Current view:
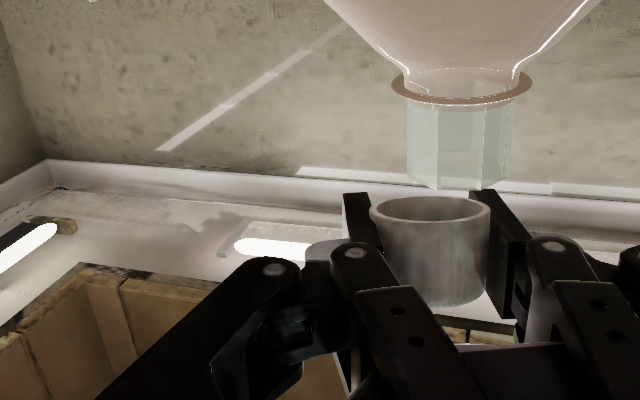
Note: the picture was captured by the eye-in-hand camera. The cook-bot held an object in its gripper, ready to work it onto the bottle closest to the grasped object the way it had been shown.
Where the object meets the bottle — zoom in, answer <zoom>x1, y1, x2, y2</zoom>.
<zoom>310, 50, 600, 340</zoom>
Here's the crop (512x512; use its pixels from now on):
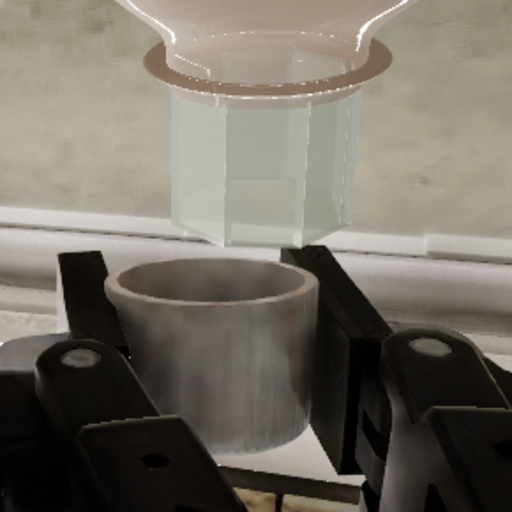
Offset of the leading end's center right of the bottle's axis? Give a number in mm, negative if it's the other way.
-6.7
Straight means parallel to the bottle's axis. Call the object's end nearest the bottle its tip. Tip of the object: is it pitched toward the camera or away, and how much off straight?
Away, 14.8°
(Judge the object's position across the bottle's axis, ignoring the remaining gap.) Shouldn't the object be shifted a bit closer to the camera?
No
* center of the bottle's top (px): [256, 209]
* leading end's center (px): [209, 276]
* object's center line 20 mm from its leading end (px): [208, 400]
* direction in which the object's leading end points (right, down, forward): [-0.03, -0.97, -0.23]
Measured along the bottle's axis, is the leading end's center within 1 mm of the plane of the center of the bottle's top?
no
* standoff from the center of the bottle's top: 10.6 mm
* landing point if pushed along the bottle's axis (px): [210, 213]
